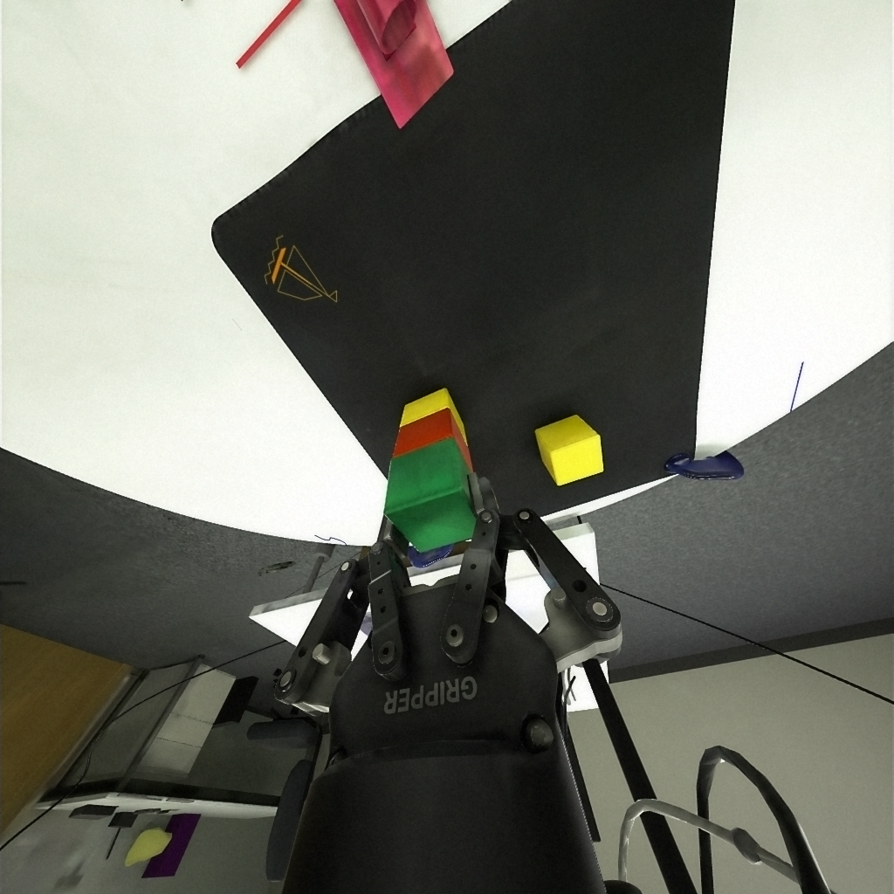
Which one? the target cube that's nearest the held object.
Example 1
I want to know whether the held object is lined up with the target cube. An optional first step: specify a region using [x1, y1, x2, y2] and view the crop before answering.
[360, 390, 510, 540]
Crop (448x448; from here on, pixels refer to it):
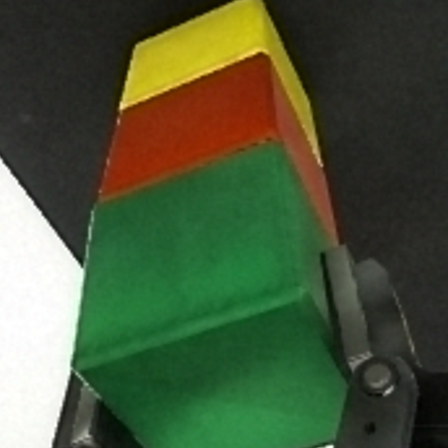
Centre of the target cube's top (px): [224, 238]

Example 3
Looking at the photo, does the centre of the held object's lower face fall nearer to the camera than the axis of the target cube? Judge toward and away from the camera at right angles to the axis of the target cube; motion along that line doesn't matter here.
Yes

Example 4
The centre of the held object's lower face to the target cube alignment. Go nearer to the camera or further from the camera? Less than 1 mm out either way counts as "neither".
Further
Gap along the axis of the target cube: 3.1 mm
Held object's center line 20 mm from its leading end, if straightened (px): [223, 288]
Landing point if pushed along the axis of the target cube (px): [223, 229]
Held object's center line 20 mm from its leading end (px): [226, 294]
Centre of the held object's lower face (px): [223, 236]
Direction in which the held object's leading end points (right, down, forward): [-0.07, -0.61, 0.79]

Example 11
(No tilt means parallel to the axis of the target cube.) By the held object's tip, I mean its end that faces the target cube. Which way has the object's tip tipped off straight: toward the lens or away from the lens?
Toward the lens, by 5.6°.

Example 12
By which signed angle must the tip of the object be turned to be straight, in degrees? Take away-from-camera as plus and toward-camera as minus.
+5.6°
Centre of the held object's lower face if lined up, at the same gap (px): [224, 245]

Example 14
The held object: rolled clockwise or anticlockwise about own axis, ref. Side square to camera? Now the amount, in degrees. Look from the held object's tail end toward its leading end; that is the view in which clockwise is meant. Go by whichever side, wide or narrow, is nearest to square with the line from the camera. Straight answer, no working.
21.2° anticlockwise

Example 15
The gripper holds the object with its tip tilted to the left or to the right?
The tip is tilted to the left.
